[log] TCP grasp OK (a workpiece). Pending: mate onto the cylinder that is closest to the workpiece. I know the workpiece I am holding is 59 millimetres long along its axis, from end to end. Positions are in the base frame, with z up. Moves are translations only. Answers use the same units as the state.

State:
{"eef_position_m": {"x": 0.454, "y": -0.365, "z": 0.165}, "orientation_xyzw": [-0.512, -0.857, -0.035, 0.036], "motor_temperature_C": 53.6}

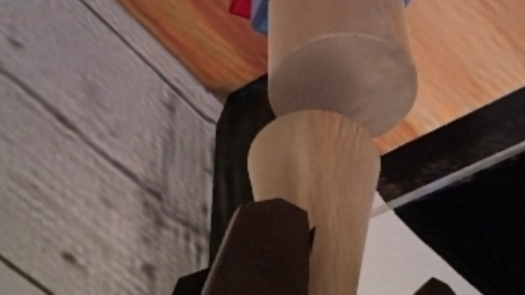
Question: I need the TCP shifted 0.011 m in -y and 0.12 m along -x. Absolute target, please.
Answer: {"x": 0.334, "y": -0.376, "z": 0.165}
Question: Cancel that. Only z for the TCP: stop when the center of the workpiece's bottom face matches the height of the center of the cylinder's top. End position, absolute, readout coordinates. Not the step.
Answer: {"x": 0.454, "y": -0.365, "z": 0.149}
